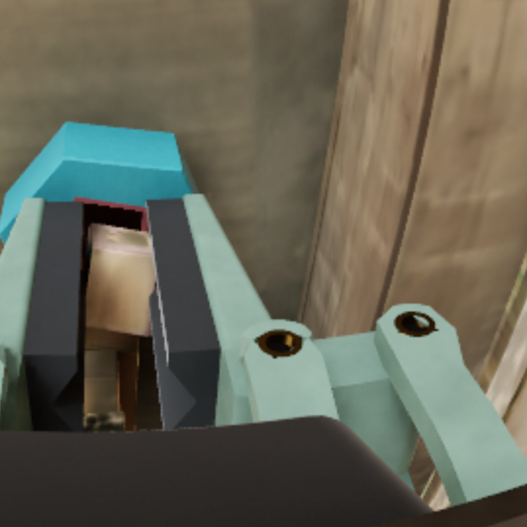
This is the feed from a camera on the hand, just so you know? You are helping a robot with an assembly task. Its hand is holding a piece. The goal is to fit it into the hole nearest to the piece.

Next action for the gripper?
Swing the piece's tail end 12 deg away from the camera, pivoting on its leading end. Shift the piece 1.6 mm left and 4.1 mm towards the camera. Then guide it straight in.
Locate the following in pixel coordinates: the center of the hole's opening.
(109, 246)
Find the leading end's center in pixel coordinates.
(118, 267)
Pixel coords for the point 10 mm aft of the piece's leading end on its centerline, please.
(119, 288)
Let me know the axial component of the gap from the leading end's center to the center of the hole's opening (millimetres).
2.5
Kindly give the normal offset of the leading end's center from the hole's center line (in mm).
4.4
